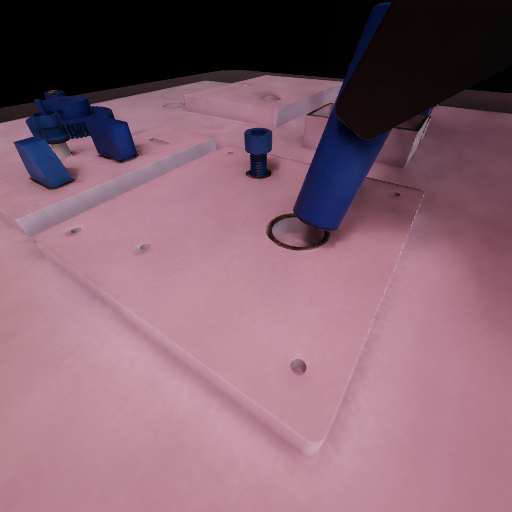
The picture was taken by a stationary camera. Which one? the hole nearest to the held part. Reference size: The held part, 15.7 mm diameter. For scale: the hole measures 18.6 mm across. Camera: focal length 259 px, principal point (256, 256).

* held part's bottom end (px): (315, 218)
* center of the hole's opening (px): (298, 230)
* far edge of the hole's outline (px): (300, 215)
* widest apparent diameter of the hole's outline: 53 px
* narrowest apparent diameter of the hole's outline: 31 px
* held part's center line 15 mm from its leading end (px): (336, 173)
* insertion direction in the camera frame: [0.02, 0.75, 0.67]
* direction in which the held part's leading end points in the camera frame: [-0.27, 0.78, 0.57]
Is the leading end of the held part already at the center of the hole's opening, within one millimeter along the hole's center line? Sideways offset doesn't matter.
no
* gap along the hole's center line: 8.6 mm
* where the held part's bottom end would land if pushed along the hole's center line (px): (312, 239)
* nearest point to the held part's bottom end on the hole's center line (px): (300, 209)
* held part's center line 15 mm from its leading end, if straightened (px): (323, 173)
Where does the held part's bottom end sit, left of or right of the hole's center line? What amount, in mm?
5.2 mm right
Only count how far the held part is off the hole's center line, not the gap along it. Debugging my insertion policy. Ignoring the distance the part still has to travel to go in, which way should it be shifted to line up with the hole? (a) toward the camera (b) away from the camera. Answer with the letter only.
b
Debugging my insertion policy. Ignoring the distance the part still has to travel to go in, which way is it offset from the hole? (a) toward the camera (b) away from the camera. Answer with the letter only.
a
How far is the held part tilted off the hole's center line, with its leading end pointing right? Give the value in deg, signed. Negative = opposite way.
-15
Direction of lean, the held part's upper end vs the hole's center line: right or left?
right
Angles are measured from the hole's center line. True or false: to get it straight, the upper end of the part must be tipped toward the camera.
True
